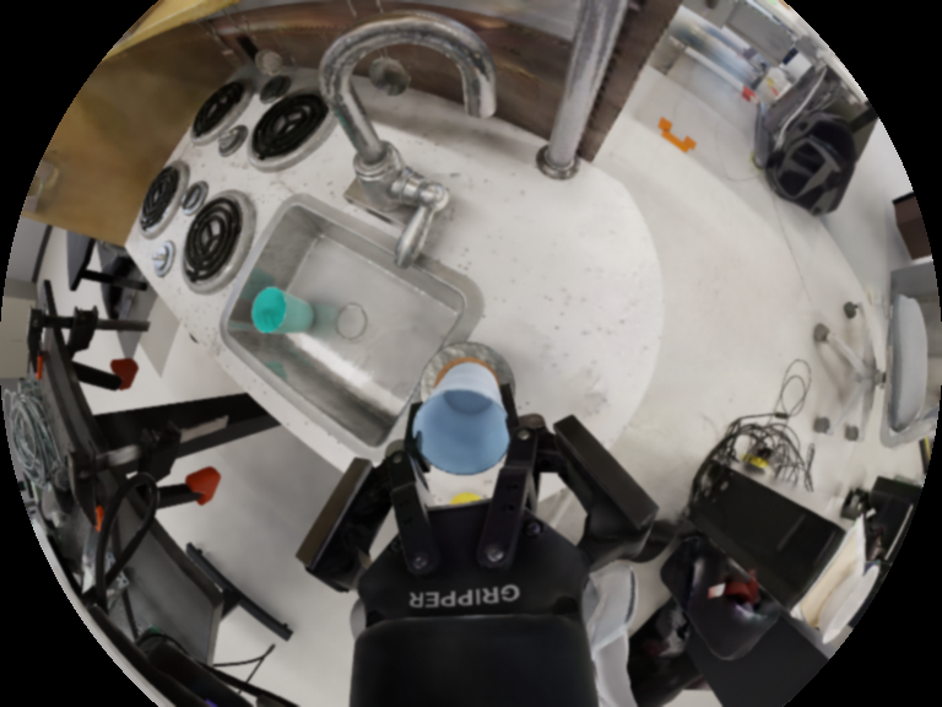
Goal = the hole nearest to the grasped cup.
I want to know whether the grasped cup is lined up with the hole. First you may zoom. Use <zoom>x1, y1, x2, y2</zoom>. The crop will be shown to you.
<zoom>390, 340, 520, 470</zoom>
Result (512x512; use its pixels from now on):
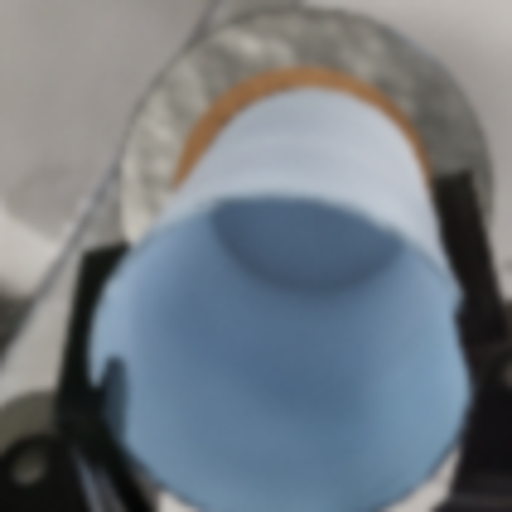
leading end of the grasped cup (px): (312, 193)
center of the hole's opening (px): (303, 196)
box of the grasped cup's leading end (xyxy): [203, 86, 423, 293]
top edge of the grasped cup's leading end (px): (310, 86)
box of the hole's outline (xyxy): [194, 87, 412, 304]
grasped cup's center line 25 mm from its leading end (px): (303, 248)
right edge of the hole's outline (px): (412, 197)
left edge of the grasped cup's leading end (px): (202, 192)
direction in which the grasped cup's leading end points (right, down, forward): [0.05, -0.23, 0.97]
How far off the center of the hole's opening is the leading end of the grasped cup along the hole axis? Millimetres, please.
Can't tell exactly from nearly end-on: roughly 9 to 34 mm. A side view would settle it.
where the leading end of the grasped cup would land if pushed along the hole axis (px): (318, 184)
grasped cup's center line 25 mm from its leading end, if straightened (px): (302, 208)
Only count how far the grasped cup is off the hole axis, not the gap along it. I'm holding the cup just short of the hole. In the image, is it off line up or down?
up
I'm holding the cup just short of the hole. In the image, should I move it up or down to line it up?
down
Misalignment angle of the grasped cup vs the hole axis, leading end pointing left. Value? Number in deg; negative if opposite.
0
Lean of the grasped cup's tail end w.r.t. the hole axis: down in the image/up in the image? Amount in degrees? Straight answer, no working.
down, 14 degrees
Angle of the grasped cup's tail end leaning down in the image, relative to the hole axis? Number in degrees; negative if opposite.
14
